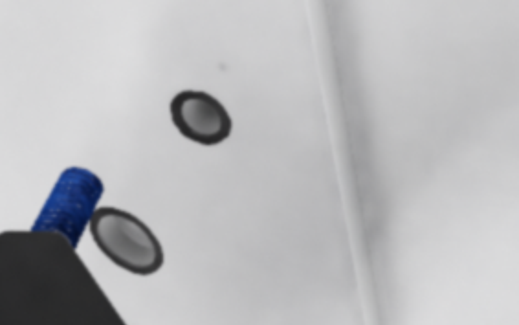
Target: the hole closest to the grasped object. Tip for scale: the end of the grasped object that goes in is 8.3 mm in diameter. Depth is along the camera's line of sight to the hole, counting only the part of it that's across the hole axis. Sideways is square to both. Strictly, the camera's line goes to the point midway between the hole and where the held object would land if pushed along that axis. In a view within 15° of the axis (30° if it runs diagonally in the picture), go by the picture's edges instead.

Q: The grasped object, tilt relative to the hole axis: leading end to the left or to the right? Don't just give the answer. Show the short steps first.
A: Leading end at (82, 181)
10 mm back along its center line: (60, 222)
If it were straight, that would be at (49, 215)
The difference has a component of 12.7 px to the right
At about 5.84 px/mm, that's 12.7 / 5.84 = 2.2 mm
Its back end leans asin(2.2 / 10) = 13° that way, so its leading end points to the left
So: left

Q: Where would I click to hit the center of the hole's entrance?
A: (199, 118)

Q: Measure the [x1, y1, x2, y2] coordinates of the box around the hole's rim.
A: [179, 99, 220, 137]

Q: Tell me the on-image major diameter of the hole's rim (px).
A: 45

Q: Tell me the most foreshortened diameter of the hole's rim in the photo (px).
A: 33

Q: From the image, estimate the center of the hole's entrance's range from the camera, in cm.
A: 14.0 cm

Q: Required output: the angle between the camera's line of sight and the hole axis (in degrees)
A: 43

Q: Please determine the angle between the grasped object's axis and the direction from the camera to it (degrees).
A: 52

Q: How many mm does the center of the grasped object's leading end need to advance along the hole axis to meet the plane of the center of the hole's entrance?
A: 29.2 mm

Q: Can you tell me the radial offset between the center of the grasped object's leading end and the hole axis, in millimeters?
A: 8.3
